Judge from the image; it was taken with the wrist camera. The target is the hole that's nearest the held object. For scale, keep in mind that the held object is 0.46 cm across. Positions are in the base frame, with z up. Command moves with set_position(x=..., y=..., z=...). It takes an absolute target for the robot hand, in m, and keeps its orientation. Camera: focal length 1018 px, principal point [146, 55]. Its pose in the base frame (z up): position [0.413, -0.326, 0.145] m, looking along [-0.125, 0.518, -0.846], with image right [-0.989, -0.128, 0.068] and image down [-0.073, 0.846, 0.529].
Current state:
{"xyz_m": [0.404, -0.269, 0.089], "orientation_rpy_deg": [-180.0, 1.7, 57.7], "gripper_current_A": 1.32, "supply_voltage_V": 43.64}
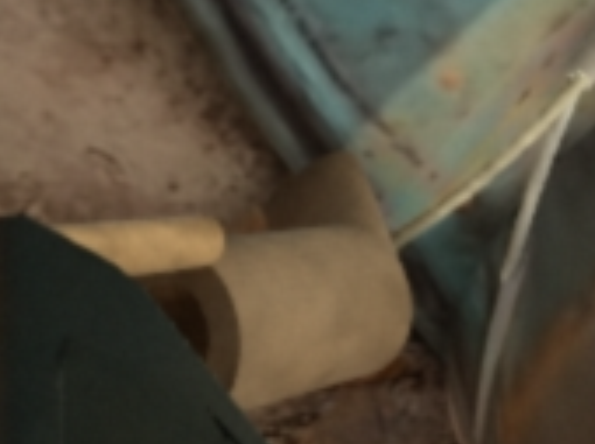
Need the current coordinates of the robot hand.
[0.404, -0.269, 0.089]
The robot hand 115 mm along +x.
set_position(x=0.519, y=-0.269, z=0.089)
